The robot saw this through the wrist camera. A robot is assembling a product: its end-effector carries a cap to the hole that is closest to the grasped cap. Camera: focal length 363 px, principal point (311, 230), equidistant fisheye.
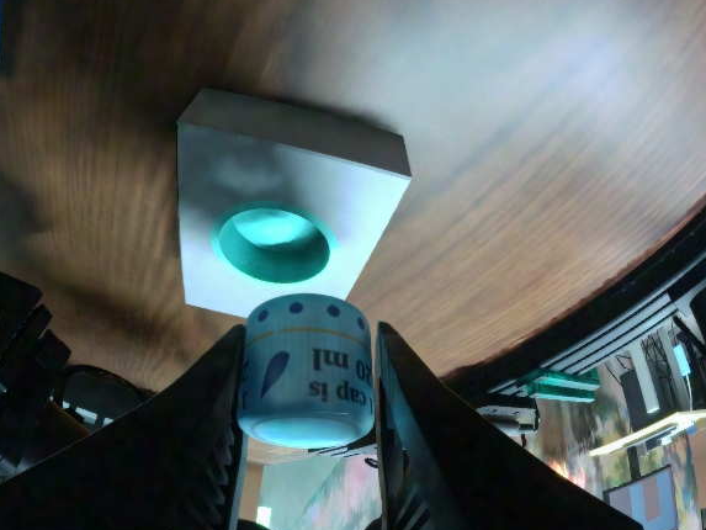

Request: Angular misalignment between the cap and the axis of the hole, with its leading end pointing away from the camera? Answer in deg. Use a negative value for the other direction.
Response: 6

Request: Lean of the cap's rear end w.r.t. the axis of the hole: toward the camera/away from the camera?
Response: toward

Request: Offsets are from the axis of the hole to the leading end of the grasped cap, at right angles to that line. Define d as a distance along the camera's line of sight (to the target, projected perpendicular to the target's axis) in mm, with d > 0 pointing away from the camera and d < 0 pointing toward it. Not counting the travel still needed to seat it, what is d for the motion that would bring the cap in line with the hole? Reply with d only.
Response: 3

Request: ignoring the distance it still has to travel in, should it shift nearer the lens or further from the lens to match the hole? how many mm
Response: further from the lens, 3 mm

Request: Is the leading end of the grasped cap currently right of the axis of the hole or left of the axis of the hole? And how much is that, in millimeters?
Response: right, 14 mm

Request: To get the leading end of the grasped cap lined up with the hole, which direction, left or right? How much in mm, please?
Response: left, 14 mm

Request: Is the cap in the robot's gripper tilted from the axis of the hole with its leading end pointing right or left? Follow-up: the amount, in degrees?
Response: left, 4°

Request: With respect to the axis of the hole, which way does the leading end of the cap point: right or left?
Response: left

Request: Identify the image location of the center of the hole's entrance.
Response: (273, 250)

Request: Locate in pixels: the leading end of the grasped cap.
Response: (307, 329)

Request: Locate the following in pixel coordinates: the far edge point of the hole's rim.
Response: (270, 282)

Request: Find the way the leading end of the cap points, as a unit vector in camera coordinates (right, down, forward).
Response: [0.01, -0.65, 0.76]

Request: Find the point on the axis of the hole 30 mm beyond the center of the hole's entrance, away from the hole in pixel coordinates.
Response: (257, 330)

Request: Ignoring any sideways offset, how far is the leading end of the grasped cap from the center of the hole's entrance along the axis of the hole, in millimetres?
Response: 29 mm

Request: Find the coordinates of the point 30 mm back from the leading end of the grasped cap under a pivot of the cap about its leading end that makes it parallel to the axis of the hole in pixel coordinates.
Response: (295, 435)
